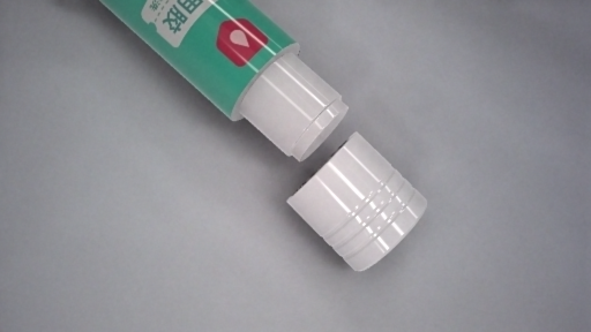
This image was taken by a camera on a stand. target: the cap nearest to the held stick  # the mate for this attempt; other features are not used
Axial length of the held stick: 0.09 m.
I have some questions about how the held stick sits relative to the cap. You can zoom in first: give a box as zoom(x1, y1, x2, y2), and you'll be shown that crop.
zoom(110, 0, 410, 300)
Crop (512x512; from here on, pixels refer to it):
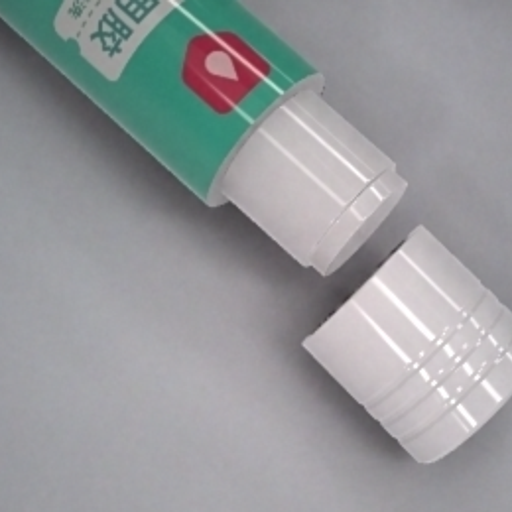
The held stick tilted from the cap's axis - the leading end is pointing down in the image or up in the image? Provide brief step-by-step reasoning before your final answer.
Leading end at [366, 230]
30 mm back along its center line: [212, 93]
If it were straight, that would be at [216, 81]
The difference has a component of 11.2 px down in the image
At about 7.0 px/mm, that's 11.2 / 7.0 = 1.6 mm
Its tail end leans asin(1.6 / 30) = 3° that way, so its leading end points up in the image
So: up
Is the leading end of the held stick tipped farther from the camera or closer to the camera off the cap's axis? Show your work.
If it were straight, the held stick would be seen about 91° from end-on
It's seen about 96° from end-on
Its tail end leans 96 - 91 = 5° farther from the camera, so its leading end points closer to the camera
So: closer
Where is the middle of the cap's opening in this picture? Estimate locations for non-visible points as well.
[360, 284]
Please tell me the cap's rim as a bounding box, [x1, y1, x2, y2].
[311, 234, 410, 333]
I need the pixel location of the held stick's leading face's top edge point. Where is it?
[408, 184]
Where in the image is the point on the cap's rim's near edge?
[360, 286]
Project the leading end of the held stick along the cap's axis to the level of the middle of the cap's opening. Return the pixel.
[391, 255]
